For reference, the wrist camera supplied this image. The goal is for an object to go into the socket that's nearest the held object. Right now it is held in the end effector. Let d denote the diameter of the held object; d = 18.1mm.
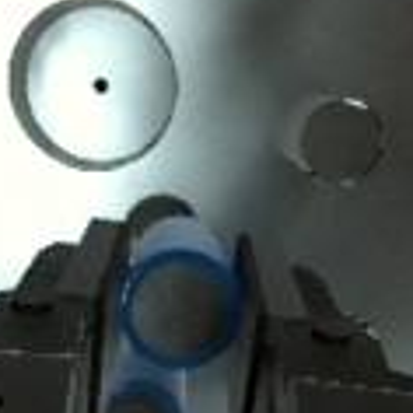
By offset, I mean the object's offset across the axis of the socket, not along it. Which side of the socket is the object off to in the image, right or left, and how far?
Right, 4 mm

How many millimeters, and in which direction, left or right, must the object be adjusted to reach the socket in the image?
4 mm, left

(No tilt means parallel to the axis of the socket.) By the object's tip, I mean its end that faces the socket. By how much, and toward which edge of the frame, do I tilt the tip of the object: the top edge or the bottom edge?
5° toward the top edge

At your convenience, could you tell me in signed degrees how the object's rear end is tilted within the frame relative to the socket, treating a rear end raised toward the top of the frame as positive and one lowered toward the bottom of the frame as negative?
+5°

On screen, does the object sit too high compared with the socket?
No

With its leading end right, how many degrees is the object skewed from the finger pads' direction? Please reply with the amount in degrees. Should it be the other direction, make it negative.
0

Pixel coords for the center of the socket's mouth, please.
(161, 233)

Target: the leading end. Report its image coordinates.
(177, 257)

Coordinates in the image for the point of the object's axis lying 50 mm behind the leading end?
(179, 295)

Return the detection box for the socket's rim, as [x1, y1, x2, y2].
[123, 195, 199, 270]

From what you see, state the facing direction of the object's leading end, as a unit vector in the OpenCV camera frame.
[-0.03, -0.19, 0.98]

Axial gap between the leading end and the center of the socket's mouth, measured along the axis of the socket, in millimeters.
Unclear when looking along the axis: roughly 7 to 28 mm. A look from the side would settle it.

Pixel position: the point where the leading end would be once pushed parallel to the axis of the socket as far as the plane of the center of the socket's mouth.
(179, 241)
